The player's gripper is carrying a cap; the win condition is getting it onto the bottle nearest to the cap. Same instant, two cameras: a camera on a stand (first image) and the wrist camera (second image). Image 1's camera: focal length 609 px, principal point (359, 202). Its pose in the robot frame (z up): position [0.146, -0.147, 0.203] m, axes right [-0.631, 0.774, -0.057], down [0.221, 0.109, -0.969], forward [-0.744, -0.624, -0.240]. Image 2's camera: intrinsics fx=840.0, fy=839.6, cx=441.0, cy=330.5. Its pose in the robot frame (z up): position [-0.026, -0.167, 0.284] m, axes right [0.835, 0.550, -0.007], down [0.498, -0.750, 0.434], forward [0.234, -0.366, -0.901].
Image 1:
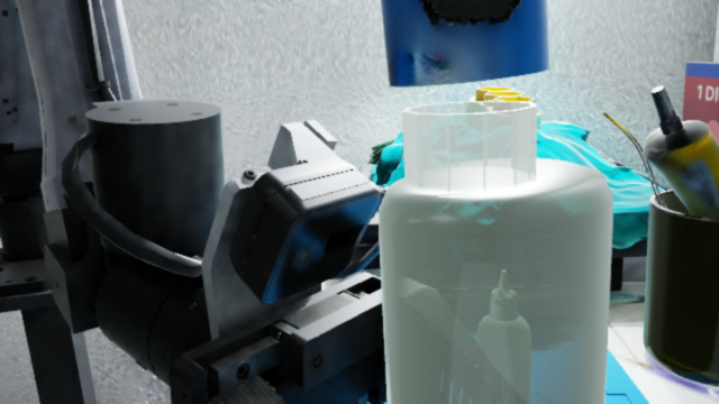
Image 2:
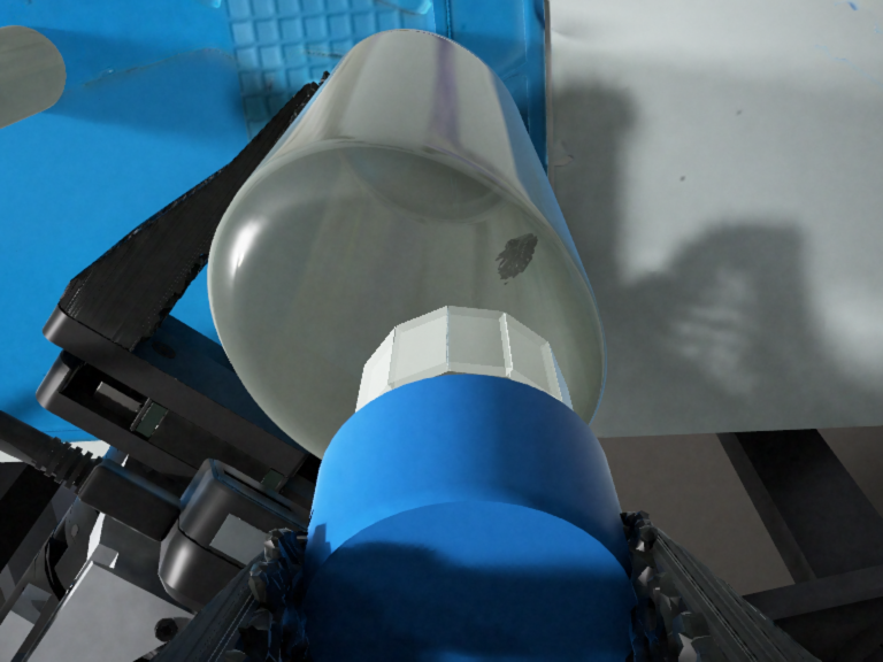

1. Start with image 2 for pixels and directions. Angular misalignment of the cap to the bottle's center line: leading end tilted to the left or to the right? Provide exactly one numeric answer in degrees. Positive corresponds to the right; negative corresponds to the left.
-1
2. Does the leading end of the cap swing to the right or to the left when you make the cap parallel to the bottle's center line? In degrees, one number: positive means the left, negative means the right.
-1
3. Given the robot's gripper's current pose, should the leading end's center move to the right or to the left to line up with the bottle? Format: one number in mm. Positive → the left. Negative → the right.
-0.2
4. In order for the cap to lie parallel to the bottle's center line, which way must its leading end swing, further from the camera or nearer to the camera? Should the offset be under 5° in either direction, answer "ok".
ok
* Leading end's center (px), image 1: (467, 76)
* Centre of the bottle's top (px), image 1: (468, 107)
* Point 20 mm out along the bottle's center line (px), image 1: (467, 22)
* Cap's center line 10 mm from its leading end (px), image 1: (464, 34)
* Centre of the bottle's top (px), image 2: (464, 465)
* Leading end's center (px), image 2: (464, 498)
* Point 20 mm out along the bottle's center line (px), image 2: (467, 565)
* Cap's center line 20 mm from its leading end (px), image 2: (469, 620)
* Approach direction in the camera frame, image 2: [0.01, -0.43, 0.90]
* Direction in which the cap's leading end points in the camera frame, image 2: [-0.01, -0.49, 0.87]
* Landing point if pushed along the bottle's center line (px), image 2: (463, 466)
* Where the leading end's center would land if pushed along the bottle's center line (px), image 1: (468, 106)
